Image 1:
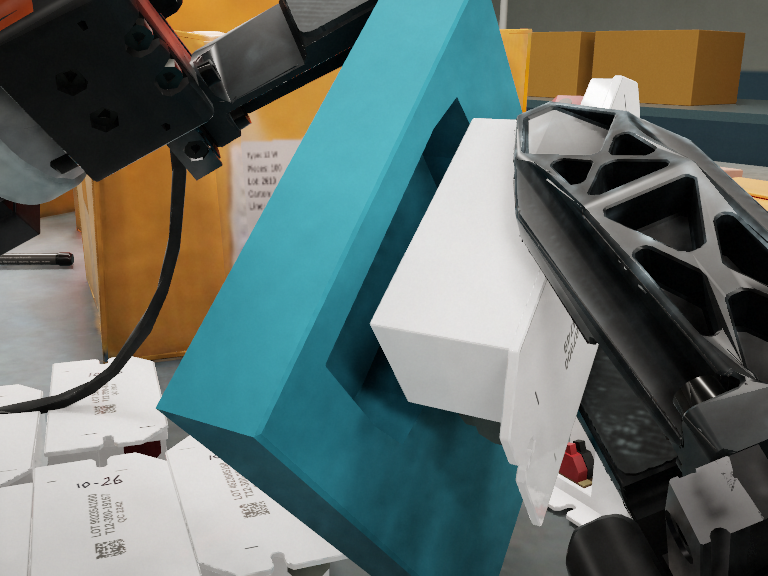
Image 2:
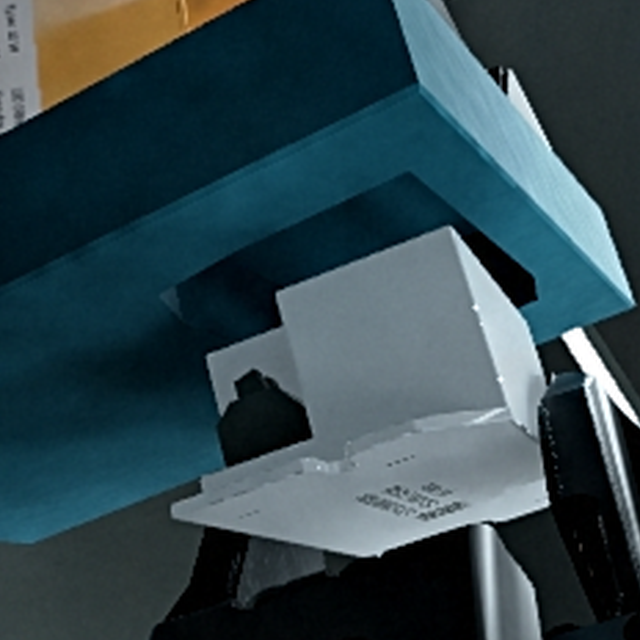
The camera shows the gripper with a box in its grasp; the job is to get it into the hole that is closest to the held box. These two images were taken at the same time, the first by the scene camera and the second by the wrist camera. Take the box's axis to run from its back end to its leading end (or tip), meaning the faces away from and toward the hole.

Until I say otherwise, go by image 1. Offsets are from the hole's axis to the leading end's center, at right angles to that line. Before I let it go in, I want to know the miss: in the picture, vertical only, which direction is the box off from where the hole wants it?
Up

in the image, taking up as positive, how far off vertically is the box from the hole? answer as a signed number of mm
+4 mm

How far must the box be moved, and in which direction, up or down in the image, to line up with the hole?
4 mm down

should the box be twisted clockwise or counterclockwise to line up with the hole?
counterclockwise

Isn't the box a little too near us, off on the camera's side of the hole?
No

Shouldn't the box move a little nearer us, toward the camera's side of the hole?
Yes
